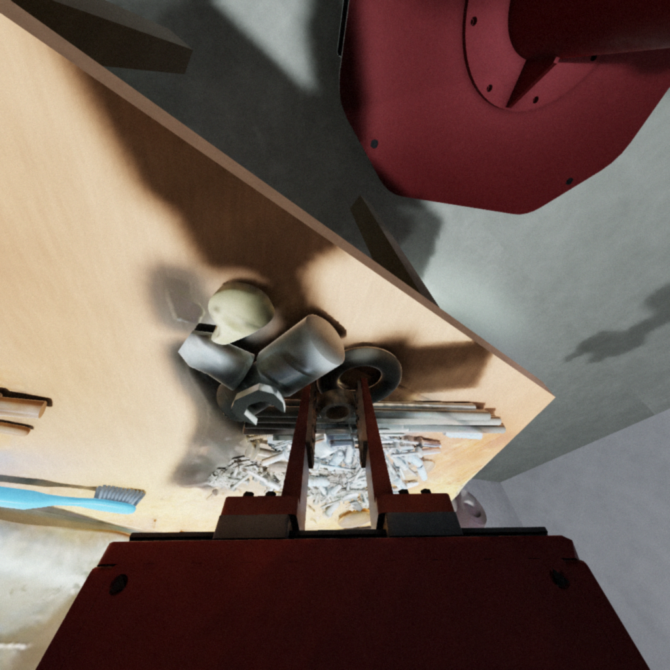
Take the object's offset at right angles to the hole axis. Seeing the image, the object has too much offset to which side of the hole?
The left
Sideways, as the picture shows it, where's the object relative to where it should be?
Too far left
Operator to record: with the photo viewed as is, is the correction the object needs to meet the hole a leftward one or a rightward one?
Rightward
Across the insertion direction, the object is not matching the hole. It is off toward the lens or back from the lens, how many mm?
Back from the lens, 6.2 mm.
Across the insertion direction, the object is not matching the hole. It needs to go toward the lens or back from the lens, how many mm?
Toward the lens, 6.2 mm.
